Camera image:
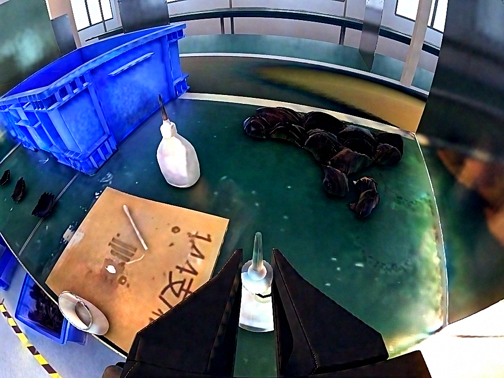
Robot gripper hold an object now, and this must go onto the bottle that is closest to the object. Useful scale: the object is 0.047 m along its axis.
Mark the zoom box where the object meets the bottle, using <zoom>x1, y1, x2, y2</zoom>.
<zoom>210, 220, 310, 320</zoom>
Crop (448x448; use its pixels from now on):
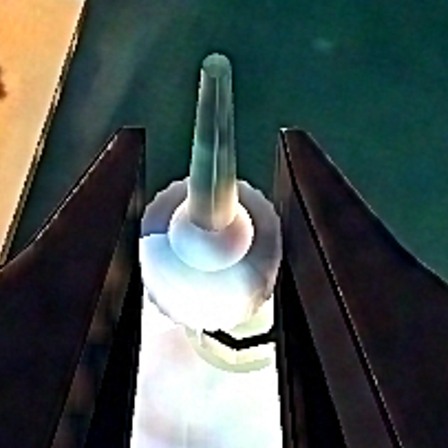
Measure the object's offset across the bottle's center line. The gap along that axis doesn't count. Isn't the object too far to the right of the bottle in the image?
No
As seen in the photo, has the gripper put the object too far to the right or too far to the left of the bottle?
It has put it too far to the left.
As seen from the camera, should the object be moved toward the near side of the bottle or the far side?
near
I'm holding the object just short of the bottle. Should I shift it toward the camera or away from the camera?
I should shift it toward the camera.
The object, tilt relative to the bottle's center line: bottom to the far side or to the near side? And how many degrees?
1.7° to the near side
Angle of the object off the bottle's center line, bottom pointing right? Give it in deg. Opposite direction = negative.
-0.2
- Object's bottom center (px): (209, 267)
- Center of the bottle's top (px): (243, 302)
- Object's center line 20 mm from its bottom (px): (211, 201)
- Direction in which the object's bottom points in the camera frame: [0.01, 0.68, 0.73]
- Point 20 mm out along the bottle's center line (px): (250, 248)
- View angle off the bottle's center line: 16.2°
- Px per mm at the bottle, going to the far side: 7.9
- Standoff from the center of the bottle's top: 3.3 mm
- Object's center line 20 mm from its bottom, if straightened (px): (210, 206)
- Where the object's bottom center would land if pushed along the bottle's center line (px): (209, 275)
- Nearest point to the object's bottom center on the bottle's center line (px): (244, 294)
